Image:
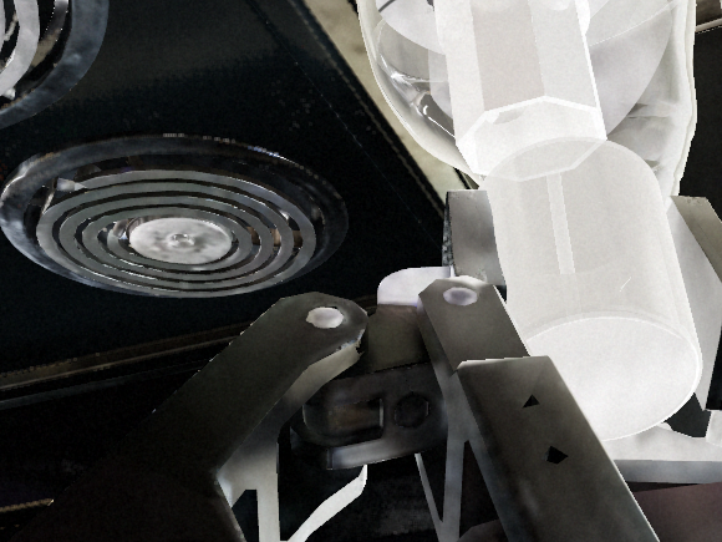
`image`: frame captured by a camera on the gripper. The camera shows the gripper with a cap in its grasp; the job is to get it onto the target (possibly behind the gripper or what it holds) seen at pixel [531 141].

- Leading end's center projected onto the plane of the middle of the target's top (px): [553, 143]
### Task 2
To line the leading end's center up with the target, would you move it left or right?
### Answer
Left
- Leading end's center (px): [565, 211]
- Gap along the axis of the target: 15.6 mm
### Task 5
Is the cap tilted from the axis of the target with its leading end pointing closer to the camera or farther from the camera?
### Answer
Farther
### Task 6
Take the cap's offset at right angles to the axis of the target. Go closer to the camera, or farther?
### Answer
Closer.
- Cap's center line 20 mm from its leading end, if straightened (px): [583, 308]
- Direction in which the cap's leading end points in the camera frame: [-0.01, -0.66, 0.75]
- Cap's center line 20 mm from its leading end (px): [579, 287]
